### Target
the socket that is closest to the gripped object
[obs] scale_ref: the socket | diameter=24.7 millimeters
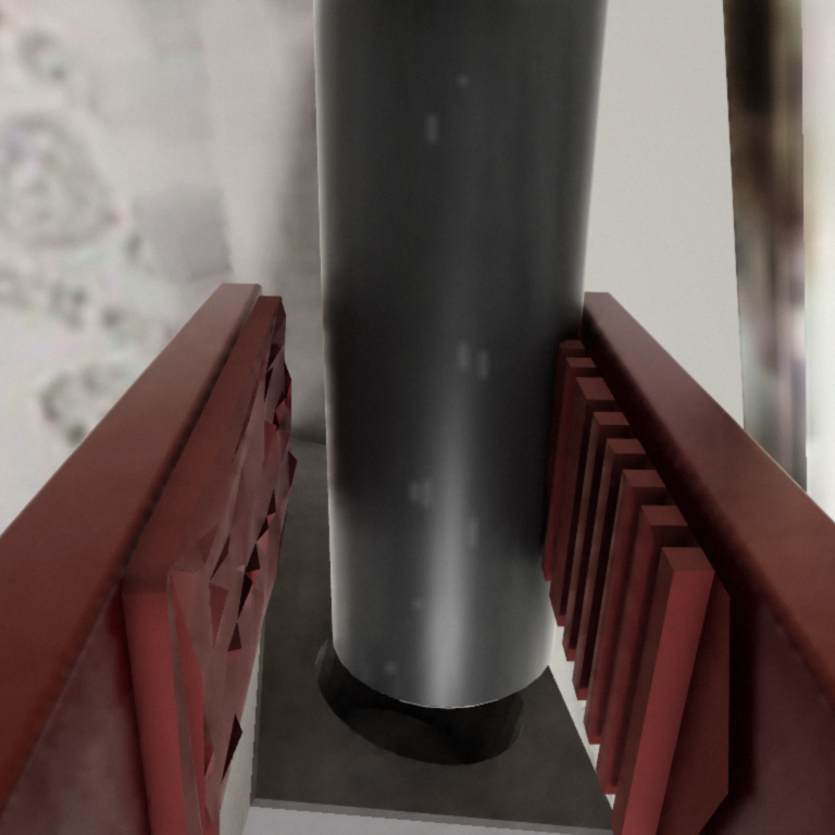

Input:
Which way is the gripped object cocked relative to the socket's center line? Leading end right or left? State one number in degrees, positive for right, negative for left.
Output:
14

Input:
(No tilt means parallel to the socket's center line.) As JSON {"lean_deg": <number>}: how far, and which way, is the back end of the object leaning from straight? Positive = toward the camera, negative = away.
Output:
{"lean_deg": 5}

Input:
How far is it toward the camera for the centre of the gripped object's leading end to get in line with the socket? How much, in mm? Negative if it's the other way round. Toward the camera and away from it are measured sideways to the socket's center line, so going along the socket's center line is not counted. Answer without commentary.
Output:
-5

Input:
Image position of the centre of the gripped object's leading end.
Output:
(443, 643)

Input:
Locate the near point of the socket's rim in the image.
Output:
(397, 754)

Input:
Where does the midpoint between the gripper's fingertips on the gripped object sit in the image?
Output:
(413, 400)

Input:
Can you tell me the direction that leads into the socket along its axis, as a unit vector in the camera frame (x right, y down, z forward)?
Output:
[-0.26, 0.91, 0.32]

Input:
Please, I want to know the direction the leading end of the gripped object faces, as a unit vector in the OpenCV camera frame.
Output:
[-0.02, 0.93, 0.36]

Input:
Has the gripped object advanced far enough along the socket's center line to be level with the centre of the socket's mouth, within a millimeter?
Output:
No

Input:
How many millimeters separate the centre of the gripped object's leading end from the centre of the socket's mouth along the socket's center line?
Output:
9 mm

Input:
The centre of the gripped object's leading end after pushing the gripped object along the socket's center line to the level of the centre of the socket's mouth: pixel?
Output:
(420, 714)
